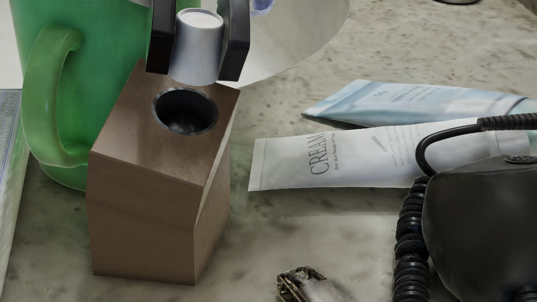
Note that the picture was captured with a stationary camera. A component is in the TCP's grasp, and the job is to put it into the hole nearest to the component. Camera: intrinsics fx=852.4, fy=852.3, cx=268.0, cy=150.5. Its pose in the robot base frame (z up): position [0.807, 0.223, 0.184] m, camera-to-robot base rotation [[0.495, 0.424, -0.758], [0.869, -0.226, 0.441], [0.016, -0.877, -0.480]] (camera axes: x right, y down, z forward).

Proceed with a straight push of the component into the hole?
No. Swing the component's tail end 15 deg toward the camera, pivoting on its leading end. Then push it straight in.
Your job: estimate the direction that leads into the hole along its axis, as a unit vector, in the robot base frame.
[-0.39, 0.00, -0.92]
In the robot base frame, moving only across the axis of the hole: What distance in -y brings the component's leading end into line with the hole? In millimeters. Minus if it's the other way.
0
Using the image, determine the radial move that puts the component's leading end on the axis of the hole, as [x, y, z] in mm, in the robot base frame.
[0.0, 0.4, 0.0]
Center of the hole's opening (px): [185, 110]
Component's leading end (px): [191, 72]
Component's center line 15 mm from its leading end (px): [198, 30]
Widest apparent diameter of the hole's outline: 60 px
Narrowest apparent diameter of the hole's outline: 42 px
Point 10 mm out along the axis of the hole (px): [189, 89]
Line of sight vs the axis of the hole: 44 deg
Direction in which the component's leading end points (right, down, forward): [-0.19, 0.82, 0.54]
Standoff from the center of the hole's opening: 18 mm
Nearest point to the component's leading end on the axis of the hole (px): [192, 72]
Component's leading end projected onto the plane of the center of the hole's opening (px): [184, 110]
